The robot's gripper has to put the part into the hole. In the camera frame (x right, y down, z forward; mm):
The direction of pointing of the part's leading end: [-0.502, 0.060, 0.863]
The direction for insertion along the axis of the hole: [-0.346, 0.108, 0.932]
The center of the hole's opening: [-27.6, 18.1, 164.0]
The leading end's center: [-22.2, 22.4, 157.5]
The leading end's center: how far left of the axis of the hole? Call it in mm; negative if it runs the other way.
-3.0

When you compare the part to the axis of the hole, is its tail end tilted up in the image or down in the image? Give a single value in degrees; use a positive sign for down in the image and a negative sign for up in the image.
2

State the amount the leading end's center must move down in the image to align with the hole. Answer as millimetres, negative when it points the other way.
-5.0

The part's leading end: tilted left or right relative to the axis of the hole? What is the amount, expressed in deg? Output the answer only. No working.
Left, 10 deg
